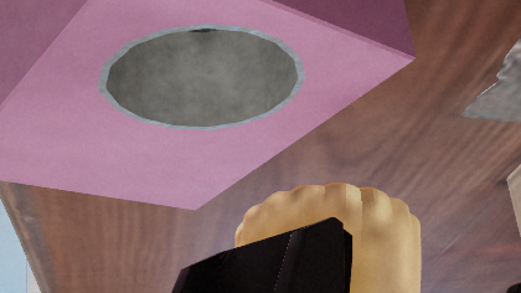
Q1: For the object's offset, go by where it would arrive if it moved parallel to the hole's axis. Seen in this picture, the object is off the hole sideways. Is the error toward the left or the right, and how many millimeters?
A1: Toward the right, 19 mm

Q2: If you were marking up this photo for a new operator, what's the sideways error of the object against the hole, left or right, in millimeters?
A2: Right, 19 mm

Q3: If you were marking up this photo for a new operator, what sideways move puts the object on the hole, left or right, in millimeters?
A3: Left, 19 mm

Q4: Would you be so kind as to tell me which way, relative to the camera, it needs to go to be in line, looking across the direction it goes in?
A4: Toward the camera

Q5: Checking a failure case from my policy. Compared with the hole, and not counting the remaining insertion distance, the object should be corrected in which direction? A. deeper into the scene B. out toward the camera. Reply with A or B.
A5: B

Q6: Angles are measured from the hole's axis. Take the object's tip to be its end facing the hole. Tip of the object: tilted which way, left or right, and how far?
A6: 7° to the right

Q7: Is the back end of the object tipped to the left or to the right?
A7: left

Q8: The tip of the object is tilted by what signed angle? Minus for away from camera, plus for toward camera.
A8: -14°
